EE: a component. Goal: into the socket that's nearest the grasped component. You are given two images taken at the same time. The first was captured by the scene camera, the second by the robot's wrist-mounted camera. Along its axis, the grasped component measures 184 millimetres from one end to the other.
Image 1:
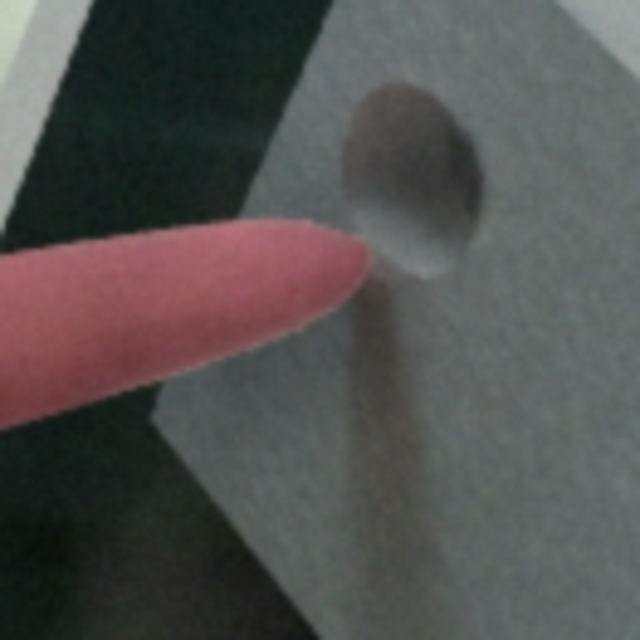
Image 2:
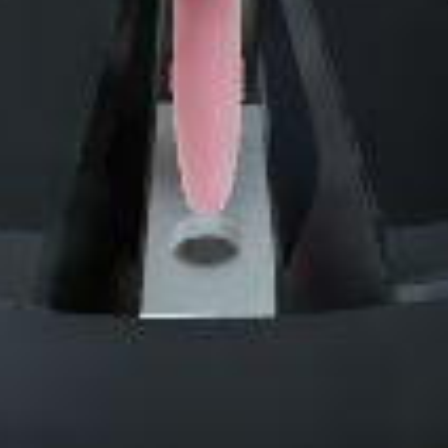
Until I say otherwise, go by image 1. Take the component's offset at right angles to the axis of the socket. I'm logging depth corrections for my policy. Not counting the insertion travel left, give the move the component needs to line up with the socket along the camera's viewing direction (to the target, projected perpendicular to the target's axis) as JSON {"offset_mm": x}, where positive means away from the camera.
{"offset_mm": -5}
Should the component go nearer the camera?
Yes
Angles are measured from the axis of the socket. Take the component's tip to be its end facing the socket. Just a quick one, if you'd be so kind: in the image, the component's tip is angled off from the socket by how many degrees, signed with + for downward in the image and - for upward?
-2°
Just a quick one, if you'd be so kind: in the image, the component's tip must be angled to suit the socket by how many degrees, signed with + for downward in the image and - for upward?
+2°
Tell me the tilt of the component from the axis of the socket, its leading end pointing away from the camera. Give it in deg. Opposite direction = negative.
-2
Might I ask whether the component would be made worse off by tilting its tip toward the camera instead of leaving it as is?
Yes
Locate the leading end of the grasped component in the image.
(360, 255)
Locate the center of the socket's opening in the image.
(409, 179)
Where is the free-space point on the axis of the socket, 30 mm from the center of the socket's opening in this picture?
(75, 234)
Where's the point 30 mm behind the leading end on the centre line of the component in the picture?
(22, 337)
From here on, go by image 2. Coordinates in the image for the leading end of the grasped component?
(207, 210)
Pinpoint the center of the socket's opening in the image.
(206, 240)
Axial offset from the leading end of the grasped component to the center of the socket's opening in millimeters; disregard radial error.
1 mm
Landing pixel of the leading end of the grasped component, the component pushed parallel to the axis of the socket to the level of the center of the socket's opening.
(207, 213)
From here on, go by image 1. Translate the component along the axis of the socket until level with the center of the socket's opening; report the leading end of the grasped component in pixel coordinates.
(373, 252)
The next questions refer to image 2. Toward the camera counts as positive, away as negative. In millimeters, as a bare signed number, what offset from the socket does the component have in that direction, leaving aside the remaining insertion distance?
-7
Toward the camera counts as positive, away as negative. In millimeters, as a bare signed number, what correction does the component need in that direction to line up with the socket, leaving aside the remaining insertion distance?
7
